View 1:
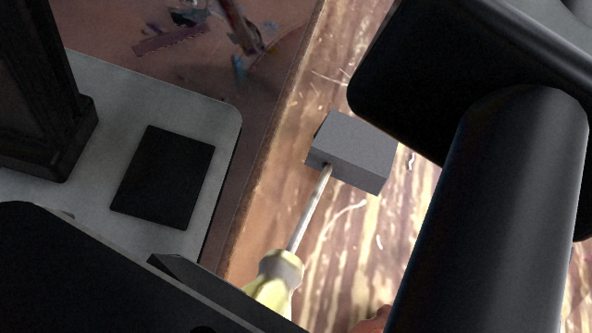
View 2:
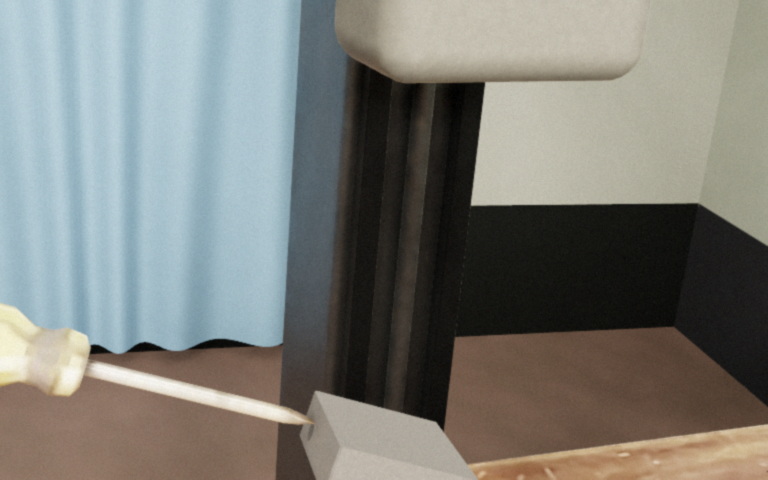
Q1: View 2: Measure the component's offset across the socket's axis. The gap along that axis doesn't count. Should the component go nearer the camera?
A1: No
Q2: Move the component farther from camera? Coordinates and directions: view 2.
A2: Yes
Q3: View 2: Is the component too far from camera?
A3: No
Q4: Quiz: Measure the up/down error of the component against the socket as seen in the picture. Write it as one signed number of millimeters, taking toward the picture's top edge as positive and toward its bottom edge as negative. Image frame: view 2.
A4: +3 mm
